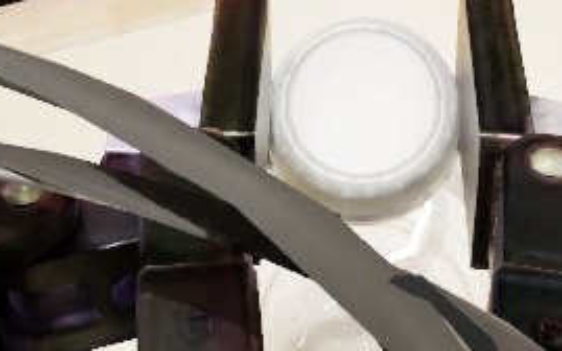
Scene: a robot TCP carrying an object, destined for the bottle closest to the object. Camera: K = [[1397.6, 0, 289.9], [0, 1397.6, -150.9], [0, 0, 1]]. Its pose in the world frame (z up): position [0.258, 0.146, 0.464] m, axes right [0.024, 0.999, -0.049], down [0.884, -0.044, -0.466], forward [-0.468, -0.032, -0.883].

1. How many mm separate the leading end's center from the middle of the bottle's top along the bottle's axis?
Can't tell exactly from nearly end-on: probably 48 to 76 mm. A look from the side would help.
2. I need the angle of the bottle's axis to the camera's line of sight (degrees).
13.6°
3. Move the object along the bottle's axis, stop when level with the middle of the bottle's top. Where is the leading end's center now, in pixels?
[362, 224]
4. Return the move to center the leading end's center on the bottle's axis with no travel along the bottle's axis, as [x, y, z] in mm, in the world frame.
[-4.0, 0.7, 0.0]
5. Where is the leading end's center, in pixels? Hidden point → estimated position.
[361, 124]
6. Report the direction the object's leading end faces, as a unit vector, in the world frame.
[-0.02, -0.02, -1.00]
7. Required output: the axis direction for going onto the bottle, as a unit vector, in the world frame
[0.00, 0.00, -1.00]
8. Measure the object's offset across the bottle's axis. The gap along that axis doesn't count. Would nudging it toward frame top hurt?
No
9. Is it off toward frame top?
No
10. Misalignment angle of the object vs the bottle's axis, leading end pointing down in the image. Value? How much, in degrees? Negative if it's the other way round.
-1.4
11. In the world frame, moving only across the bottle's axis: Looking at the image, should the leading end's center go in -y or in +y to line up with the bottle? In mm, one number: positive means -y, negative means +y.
-1
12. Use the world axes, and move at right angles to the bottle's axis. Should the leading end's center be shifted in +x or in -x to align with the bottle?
-x
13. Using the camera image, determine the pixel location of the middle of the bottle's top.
[365, 203]
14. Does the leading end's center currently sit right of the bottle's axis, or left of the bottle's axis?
left
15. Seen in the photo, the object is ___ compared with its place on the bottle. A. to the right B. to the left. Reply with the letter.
B
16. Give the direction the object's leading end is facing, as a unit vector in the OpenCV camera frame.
[0.03, 0.45, 0.89]
